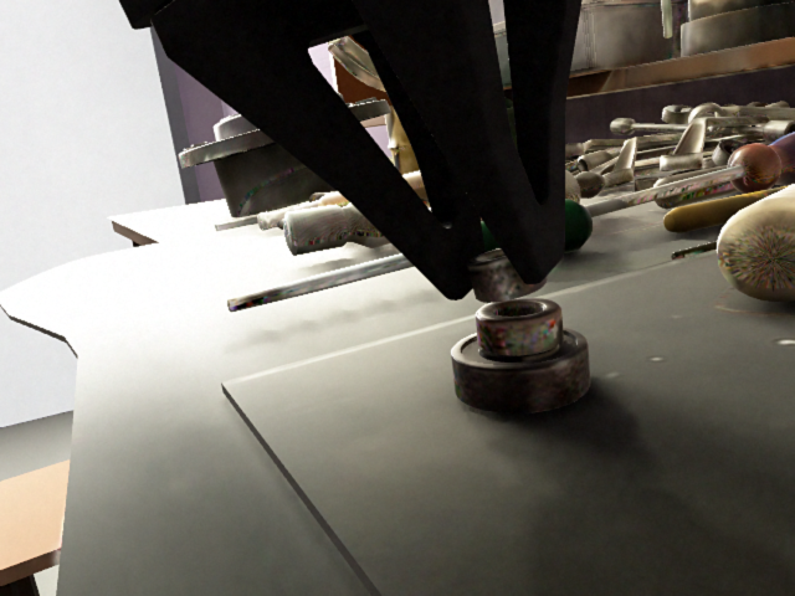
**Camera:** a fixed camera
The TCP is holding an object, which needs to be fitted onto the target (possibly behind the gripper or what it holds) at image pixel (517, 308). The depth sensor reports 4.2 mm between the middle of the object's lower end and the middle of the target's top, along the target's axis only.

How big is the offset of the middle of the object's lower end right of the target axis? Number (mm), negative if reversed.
-1
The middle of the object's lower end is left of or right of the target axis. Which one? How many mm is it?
left, 1 mm
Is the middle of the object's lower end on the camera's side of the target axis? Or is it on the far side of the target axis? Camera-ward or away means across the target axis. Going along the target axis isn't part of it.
camera's side
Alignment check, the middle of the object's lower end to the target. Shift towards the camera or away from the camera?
away
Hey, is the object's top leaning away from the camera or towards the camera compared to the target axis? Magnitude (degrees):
away, 2°
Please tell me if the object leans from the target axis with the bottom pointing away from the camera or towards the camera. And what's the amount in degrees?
towards, 2°
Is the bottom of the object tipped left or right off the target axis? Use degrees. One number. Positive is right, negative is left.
+9
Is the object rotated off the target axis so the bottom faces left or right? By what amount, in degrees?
right, 9°
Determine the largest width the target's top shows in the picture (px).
87 px
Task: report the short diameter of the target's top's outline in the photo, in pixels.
24 px
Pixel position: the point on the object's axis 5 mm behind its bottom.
(506, 270)
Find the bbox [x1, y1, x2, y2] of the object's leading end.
[476, 280, 548, 304]
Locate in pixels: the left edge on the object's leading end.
(475, 301)
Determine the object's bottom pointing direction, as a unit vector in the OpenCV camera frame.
[0.28, 0.95, 0.17]
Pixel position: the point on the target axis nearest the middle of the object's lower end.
(515, 289)
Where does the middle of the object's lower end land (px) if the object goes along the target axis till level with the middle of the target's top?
(513, 310)
